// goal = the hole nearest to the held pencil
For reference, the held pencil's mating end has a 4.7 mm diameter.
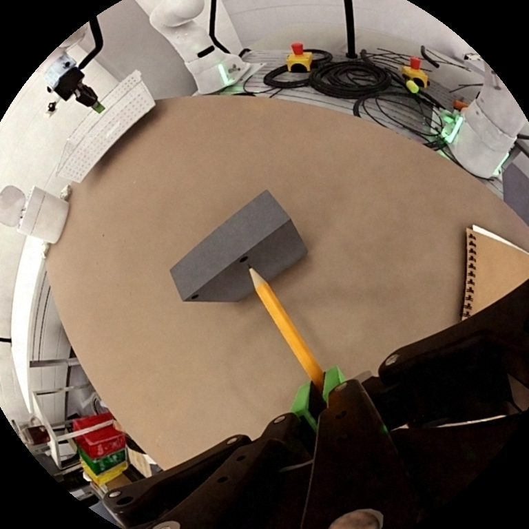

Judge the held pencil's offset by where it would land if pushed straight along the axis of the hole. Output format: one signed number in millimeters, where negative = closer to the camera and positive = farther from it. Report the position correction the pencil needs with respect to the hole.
3.4
